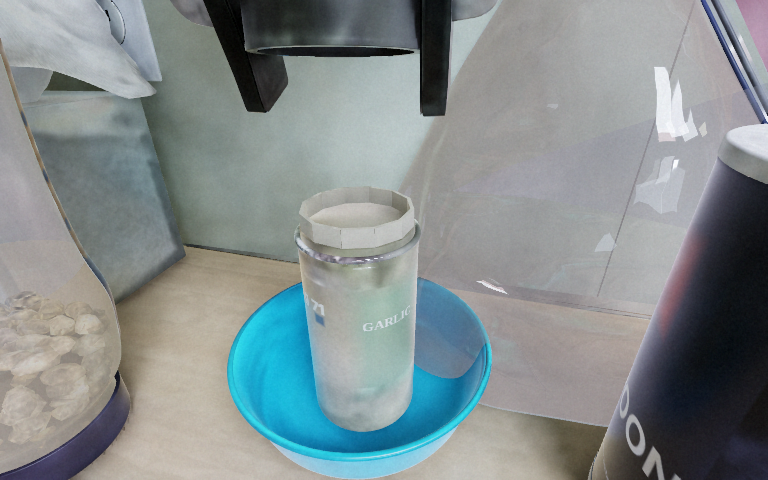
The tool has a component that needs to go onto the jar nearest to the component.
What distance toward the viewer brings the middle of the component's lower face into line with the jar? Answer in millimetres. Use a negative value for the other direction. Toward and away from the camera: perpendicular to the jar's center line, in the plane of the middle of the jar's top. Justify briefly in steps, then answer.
Leading end at (337, 52), jar at (357, 205)
Gap along the axis ≈ 52.7 mm
Pushed straight on, it lands at (347, 220)
Its miss has a component of 14.7 px toward the viewer
Scale that way ≈ 1.08 px/mm
Offset = 14.7 / 1.08 = 13.6 mm
=> -13.6
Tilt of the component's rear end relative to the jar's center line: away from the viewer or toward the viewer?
away
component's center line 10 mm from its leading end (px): (335, 12)
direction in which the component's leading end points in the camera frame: [0.00, 0.92, 0.39]
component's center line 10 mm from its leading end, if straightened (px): (334, 12)
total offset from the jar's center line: 14.2 mm
